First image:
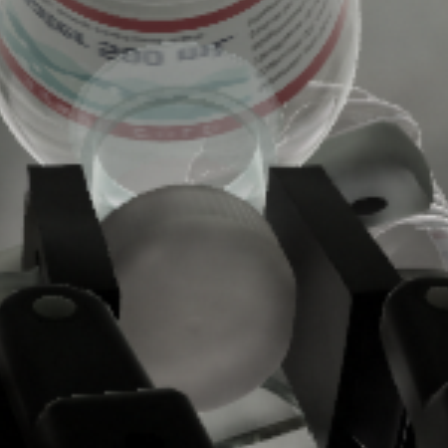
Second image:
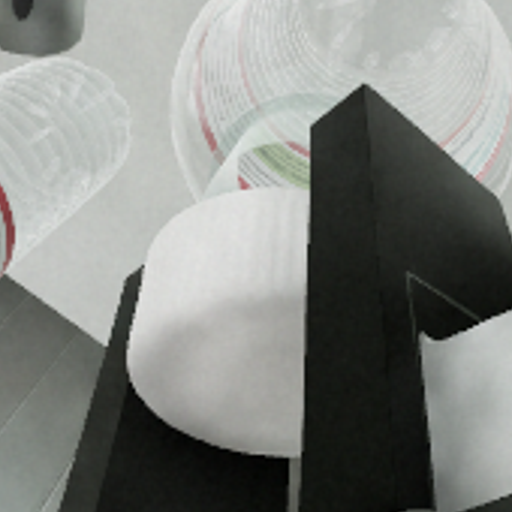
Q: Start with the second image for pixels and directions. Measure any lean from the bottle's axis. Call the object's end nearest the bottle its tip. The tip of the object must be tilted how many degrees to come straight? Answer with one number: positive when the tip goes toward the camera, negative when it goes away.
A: -15°

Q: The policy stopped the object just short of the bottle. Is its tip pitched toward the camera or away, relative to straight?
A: Its tip is pitched toward the camera.

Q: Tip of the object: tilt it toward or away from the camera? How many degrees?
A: Away, 15°

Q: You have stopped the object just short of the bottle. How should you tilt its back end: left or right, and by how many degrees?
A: Left, 14°

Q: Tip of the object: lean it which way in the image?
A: Right
